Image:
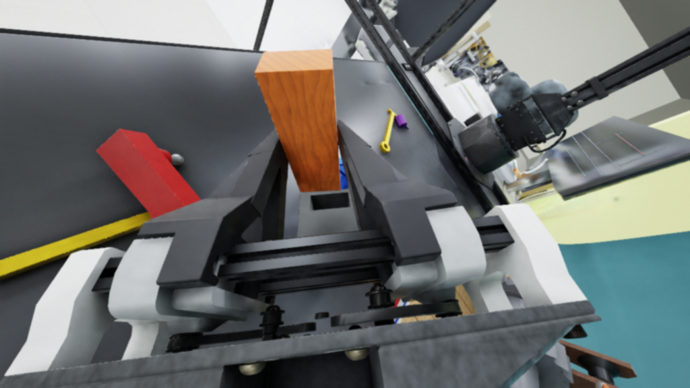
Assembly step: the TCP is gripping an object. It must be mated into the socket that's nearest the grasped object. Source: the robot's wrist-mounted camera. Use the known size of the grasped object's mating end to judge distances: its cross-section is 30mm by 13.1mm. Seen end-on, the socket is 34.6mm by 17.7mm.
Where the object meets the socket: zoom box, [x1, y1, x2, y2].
[230, 10, 530, 310]
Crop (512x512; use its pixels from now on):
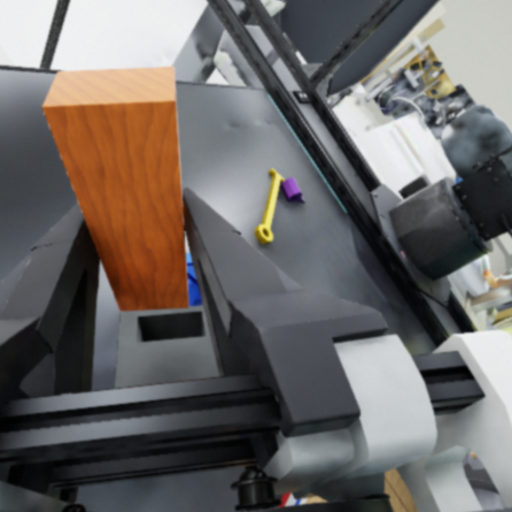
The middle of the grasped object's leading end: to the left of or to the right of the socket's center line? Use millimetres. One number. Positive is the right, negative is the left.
-5.8
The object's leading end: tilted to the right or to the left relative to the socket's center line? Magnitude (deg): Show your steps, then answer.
Leading end at (155, 301)
50 mm back along its center line: (136, 209)
If it were straight, that would be at (138, 196)
The difference has a component of 2.7 px to the left
At about 3.03 px/mm, that's 2.7 / 3.03 = 0.9 mm
Its rear end leans asin(0.9 / 50) = 1° that way, so its leading end points to the right
Final answer: 1 deg right
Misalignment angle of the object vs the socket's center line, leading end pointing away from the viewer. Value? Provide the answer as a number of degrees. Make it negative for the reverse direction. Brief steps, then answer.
If it were straight, the object would be seen about 46° from end-on
It's seen about 38° from end-on
Its rear end leans 46 - 38 = 8° toward the viewer, so its leading end points away from the viewer
Final answer: +8
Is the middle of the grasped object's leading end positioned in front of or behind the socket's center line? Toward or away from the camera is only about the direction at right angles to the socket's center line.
In front
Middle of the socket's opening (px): (170, 326)
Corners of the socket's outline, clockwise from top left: (137, 316), (202, 311), (205, 336), (136, 342)
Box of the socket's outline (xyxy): [136, 311, 205, 342]
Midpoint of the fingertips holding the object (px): (141, 214)
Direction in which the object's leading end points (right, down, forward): [0.02, 0.57, 0.82]
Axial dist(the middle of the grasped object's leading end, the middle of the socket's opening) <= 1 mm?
No
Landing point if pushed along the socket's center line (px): (161, 339)
